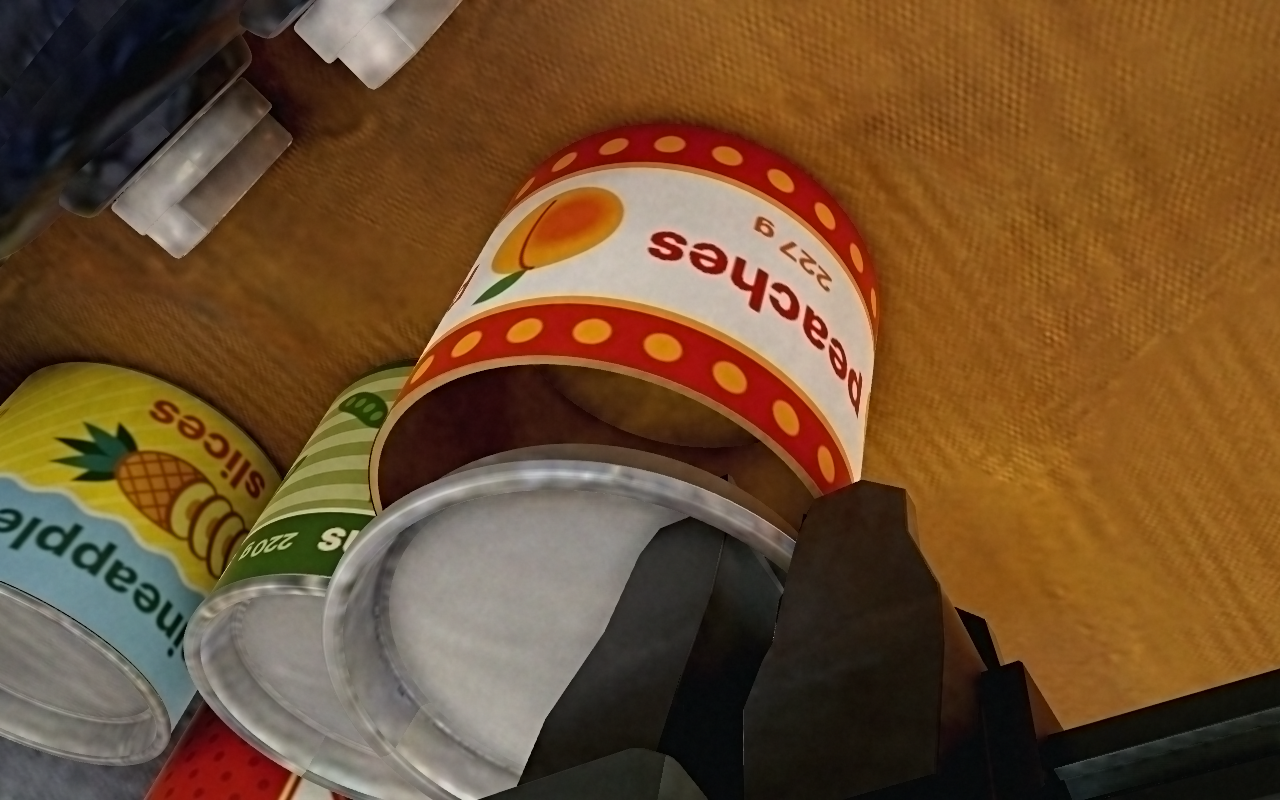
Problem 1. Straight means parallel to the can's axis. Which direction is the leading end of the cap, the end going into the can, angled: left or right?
left
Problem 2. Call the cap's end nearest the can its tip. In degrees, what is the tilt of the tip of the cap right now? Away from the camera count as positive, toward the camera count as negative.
+10°
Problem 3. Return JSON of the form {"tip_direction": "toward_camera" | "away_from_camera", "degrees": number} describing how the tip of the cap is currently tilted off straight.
{"tip_direction": "away_from_camera", "degrees": 10}
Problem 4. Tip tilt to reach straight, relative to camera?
10° toward the camera.
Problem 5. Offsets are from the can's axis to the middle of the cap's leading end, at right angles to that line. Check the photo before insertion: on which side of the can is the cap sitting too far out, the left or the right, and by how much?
The right, 4.5 mm
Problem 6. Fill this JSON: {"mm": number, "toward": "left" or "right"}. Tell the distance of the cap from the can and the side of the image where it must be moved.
{"mm": 4.5, "toward": "left"}
